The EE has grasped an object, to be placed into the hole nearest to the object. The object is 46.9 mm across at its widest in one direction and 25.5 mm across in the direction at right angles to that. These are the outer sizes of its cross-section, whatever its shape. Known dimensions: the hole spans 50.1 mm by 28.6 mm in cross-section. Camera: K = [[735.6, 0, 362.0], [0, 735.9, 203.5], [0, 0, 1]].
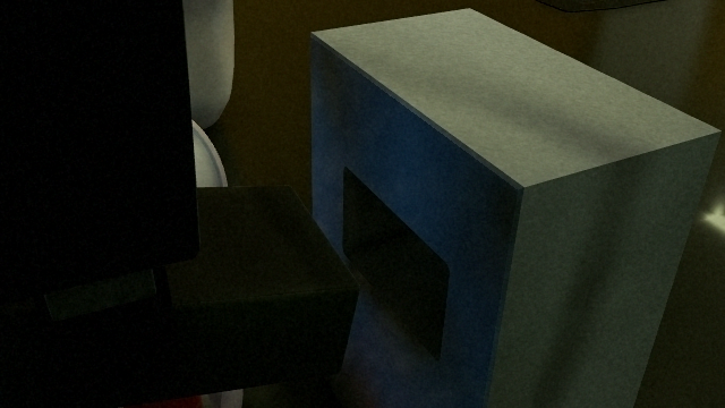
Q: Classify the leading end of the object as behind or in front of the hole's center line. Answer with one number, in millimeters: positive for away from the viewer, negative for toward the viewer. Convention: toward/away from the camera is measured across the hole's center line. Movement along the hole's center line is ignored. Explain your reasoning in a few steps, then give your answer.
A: Leading end at (315, 273), hole at (388, 258)
Gap along the axis ≈ 17.9 mm
Pushed straight in, it lands at (378, 254)
Its miss has a component of 8.3 px away from the viewer
Scale that way ≈ 1.67 px/mm
Offset = 8.3 / 1.67 = 5.0 mm
Answer: +5.0
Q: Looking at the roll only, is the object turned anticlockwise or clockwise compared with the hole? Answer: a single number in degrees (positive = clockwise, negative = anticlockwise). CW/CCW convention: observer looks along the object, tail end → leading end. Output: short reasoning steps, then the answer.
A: Across its leading end, its midline runs from (307, 314) to (324, 229)
Matched to the hole, that would run from (307, 314) to (324, 229)
So it's rolled about 0°
Answer: 0
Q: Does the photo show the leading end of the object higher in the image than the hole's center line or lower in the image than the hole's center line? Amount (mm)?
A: higher, 1.8 mm
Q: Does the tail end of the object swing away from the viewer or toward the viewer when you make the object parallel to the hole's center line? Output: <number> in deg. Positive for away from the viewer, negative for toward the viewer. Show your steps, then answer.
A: If it were straight, the object would be seen about 70° from end-on
It's seen about 67° from end-on
Its tail end leans 70 - 67 = 3° toward the viewer, so its leading end points away from the viewer
Answer: +3
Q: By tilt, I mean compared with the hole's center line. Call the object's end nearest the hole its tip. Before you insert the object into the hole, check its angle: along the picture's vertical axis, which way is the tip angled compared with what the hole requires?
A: Down
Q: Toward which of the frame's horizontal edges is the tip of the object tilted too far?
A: Toward the bottom edge
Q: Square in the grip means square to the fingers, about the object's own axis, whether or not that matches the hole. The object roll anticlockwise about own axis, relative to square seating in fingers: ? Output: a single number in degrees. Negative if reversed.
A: +1
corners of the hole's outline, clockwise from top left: (343, 164), (450, 267), (439, 364), (342, 251)
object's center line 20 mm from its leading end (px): (236, 279)
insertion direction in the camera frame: [0.88, -0.23, 0.42]
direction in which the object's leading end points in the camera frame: [0.89, -0.04, 0.45]
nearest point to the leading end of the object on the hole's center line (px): (324, 278)
